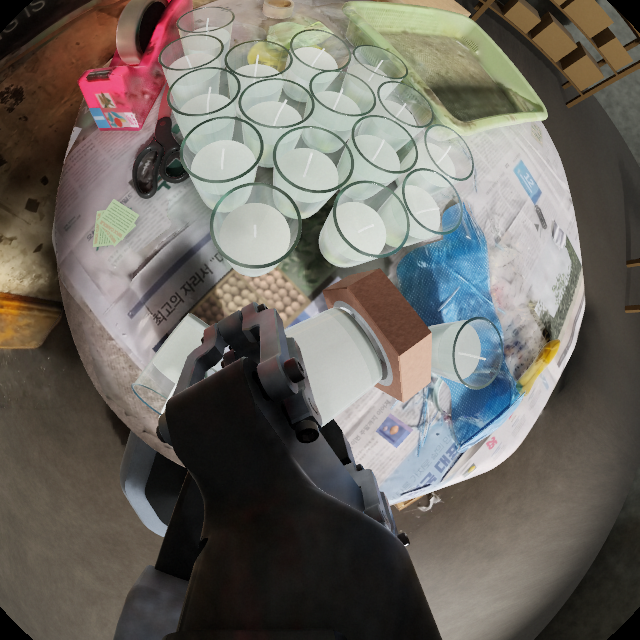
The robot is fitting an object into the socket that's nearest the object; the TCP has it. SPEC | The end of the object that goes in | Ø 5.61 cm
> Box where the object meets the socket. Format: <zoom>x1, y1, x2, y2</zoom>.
<zoom>280, 220, 490, 430</zoom>
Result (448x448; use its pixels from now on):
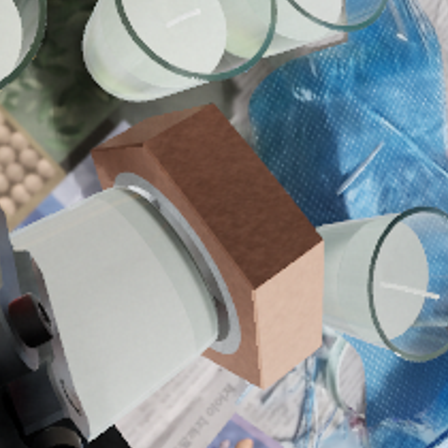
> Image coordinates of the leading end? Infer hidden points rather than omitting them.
(165, 263)
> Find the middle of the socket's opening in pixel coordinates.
(172, 265)
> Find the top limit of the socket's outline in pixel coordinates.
(124, 190)
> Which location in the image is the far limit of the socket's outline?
(153, 278)
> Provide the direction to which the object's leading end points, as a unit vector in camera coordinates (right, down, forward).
[0.84, -0.50, 0.21]
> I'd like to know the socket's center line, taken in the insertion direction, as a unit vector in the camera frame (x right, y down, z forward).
[0.84, -0.50, 0.22]
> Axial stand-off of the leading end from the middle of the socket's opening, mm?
9 mm
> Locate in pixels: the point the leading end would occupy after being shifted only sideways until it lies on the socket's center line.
(150, 280)
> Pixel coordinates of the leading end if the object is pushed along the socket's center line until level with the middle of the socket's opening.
(191, 246)
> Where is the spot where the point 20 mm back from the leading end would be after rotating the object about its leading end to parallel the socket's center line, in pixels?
(108, 299)
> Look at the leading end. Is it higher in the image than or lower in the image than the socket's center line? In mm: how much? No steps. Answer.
2 mm higher
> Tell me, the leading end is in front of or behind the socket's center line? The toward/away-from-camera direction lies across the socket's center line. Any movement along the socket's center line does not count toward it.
In front
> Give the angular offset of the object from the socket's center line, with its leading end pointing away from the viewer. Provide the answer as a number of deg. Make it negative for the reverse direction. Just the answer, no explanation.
-1
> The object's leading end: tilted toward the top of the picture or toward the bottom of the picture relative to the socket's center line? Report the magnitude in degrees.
0°
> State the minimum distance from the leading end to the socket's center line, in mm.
26
